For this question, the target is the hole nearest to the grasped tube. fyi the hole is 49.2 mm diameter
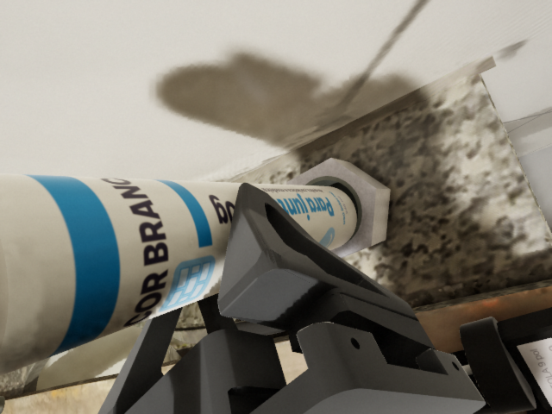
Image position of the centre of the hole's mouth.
(326, 212)
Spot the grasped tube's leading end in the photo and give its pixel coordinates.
(325, 217)
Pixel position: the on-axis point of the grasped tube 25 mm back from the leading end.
(312, 220)
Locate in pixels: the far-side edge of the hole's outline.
(297, 215)
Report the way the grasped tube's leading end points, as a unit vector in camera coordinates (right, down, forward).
[0.49, -0.03, 0.87]
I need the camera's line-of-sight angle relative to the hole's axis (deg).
22
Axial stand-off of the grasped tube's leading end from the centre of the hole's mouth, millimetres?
4.1 mm
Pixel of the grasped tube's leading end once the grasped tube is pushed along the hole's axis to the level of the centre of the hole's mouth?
(328, 217)
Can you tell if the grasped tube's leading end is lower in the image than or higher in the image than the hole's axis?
lower
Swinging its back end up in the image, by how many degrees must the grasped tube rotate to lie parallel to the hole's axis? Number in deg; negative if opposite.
1
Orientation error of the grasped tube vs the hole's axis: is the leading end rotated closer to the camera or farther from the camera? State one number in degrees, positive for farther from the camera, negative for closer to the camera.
0
